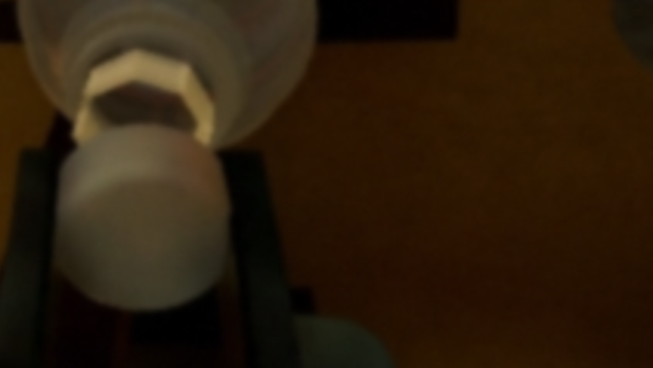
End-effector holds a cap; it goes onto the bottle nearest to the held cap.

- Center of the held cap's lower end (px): (141, 196)
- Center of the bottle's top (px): (140, 133)
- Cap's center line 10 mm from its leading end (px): (143, 242)
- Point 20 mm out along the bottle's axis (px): (124, 218)
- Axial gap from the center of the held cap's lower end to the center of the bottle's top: 5 mm
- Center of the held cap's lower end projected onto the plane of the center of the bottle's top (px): (144, 177)
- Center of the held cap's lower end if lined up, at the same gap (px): (137, 150)

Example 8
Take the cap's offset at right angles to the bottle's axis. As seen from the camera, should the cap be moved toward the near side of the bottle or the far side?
near

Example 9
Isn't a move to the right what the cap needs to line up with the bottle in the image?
No

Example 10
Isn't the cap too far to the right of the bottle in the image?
Yes

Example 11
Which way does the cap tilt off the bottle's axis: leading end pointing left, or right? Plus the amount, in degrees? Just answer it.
8.3° left

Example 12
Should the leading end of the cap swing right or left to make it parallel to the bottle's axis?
Right
